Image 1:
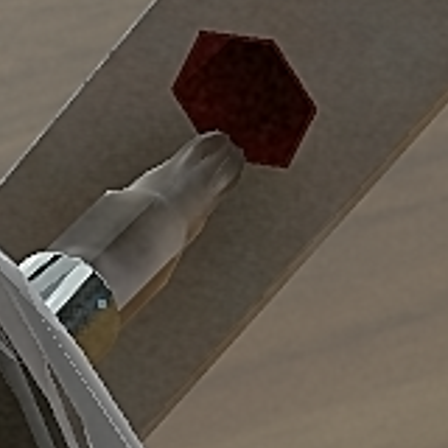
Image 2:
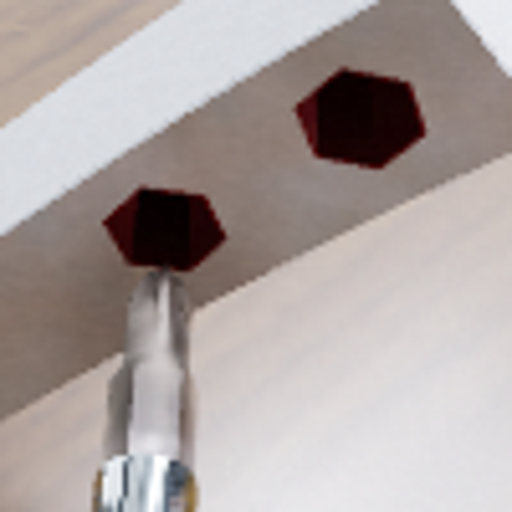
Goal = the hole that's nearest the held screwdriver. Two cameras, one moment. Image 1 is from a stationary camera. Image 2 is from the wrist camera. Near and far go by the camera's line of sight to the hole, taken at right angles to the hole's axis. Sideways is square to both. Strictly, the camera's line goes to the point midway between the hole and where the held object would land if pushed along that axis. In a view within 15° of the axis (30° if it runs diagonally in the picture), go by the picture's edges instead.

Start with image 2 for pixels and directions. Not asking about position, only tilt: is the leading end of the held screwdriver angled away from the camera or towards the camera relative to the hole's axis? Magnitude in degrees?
0°
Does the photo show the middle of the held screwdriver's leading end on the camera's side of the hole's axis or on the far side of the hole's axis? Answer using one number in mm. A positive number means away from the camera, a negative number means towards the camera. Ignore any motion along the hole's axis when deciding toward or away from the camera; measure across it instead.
2.1
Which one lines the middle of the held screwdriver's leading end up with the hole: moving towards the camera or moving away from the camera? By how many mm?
2.1 mm towards
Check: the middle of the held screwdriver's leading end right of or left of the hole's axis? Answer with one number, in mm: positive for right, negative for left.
0.2
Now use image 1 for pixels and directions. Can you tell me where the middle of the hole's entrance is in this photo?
(243, 99)
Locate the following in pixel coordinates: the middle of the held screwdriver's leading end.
(227, 148)
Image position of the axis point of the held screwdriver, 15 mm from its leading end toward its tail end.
(129, 243)
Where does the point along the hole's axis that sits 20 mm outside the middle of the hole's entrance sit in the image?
(113, 224)
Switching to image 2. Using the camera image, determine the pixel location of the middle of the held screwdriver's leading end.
(163, 273)
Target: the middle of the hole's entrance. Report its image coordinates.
(165, 230)
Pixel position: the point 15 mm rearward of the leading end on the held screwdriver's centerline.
(154, 395)
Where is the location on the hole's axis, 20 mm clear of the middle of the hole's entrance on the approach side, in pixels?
(152, 390)
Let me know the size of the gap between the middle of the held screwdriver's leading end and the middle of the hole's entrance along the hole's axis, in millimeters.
3.7
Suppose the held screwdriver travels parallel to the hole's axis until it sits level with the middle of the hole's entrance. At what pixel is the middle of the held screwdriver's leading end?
(165, 247)
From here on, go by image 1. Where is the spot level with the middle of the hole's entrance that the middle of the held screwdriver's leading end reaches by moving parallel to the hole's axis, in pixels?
(250, 126)
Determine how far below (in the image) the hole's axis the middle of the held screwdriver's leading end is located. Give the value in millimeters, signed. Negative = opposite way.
1.7
